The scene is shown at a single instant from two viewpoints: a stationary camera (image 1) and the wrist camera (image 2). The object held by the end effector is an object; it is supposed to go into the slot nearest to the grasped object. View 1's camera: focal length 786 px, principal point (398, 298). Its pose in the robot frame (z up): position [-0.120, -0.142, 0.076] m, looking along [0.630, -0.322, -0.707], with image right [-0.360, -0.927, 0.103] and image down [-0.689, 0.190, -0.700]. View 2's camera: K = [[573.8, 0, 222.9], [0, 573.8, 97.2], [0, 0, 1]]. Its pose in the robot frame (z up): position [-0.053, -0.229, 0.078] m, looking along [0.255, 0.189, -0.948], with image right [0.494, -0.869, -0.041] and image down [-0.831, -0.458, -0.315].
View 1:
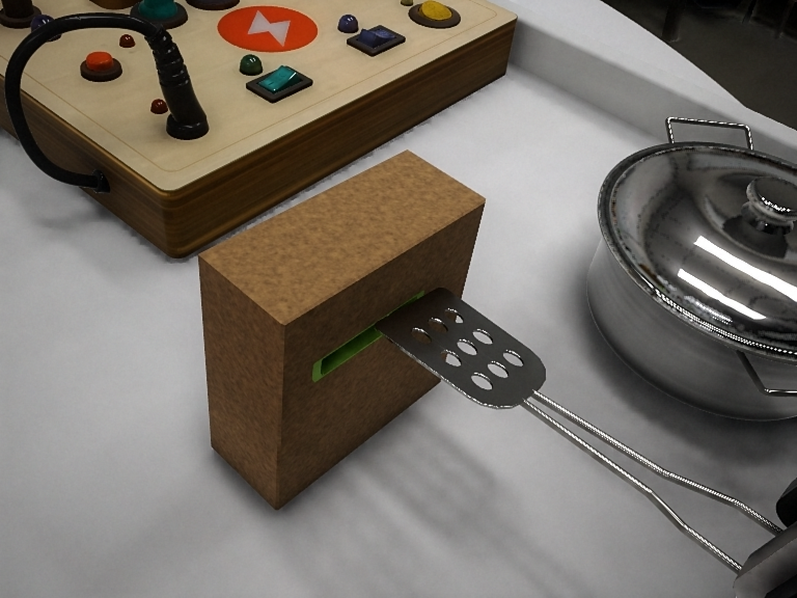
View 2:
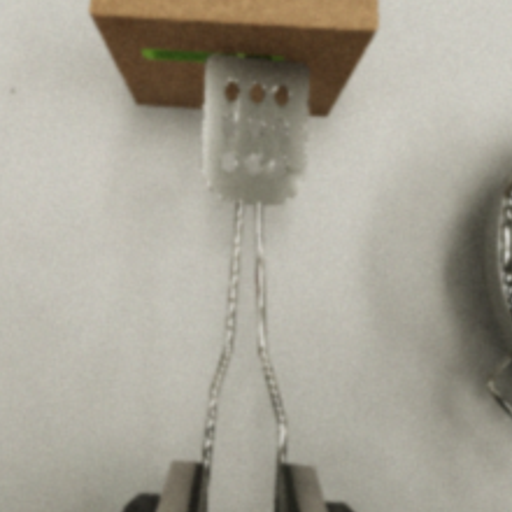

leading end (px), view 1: (407, 304)
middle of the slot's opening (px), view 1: (370, 334)
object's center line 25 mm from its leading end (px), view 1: (488, 363)
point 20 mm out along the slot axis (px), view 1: (434, 384)
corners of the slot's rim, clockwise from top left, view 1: (321, 359), (417, 295), (414, 312), (320, 377)
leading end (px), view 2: (258, 58)
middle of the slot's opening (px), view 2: (212, 57)
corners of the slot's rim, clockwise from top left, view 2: (150, 49), (275, 57), (273, 65), (153, 58)
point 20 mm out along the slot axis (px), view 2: (207, 131)
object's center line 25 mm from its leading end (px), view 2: (254, 153)
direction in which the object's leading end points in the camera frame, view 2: [0.06, -0.94, 0.32]
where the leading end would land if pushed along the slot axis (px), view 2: (258, 56)
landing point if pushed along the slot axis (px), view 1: (406, 303)
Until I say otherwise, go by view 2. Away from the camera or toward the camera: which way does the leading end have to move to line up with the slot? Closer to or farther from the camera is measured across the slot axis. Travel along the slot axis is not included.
away
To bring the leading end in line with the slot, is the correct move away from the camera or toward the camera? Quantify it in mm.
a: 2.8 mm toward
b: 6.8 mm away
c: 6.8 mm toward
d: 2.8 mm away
d
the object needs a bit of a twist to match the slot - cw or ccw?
ccw
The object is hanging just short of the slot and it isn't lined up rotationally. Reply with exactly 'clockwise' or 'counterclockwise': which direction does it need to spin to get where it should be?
counterclockwise
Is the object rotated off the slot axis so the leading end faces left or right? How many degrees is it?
0°
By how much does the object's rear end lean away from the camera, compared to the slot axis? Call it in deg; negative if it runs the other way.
-1
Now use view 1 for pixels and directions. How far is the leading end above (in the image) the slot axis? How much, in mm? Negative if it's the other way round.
10.9
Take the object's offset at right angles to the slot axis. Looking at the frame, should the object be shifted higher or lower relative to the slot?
Lower
